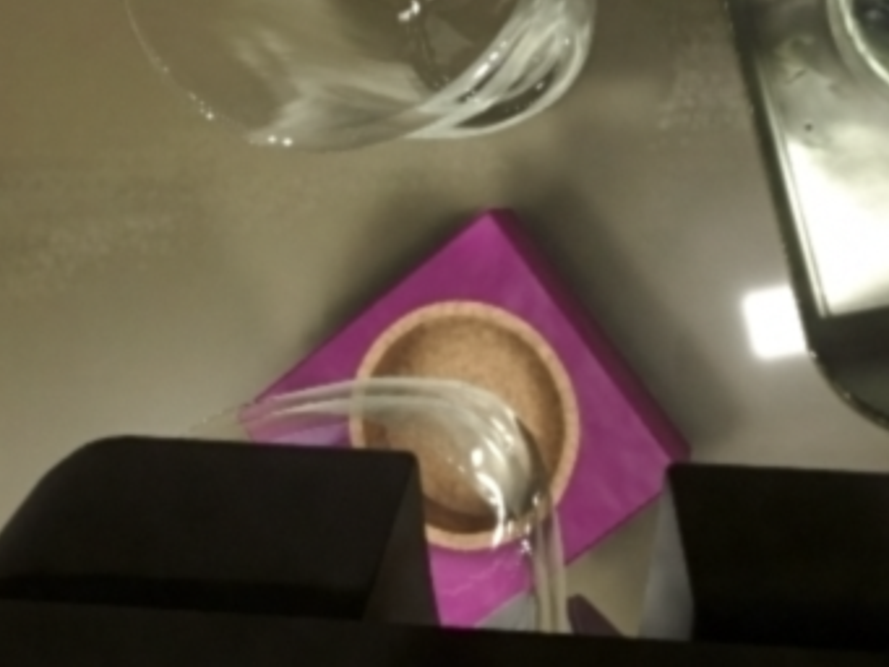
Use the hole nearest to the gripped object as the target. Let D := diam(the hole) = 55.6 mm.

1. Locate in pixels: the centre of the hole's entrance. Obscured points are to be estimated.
[460, 423]
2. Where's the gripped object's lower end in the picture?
[446, 478]
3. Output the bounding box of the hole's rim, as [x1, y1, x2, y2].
[362, 315, 564, 533]
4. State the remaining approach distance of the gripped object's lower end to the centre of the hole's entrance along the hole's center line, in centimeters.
3.1 cm
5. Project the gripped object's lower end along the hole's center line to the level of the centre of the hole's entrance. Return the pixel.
[484, 442]
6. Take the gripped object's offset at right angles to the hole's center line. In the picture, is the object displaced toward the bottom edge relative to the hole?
Yes
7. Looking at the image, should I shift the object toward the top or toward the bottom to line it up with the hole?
Shift it toward the top of the image.
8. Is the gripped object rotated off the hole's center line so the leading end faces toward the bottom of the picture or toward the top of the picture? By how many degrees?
up, 3 deg
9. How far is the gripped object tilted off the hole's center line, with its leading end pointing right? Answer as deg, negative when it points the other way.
-3
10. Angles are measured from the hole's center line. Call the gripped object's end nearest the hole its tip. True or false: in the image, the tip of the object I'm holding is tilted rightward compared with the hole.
False
